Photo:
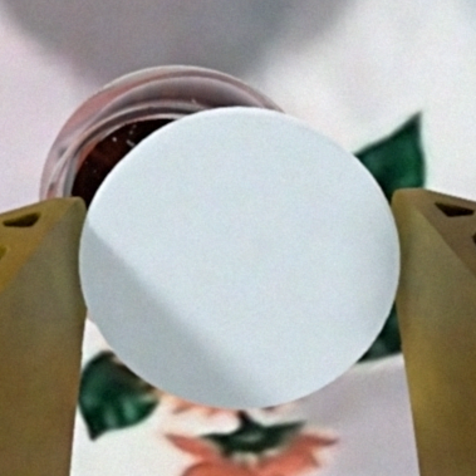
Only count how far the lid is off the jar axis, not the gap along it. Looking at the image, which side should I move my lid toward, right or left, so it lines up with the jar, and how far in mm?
Left, 14.6 mm
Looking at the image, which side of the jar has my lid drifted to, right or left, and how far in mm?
Right, 14.6 mm
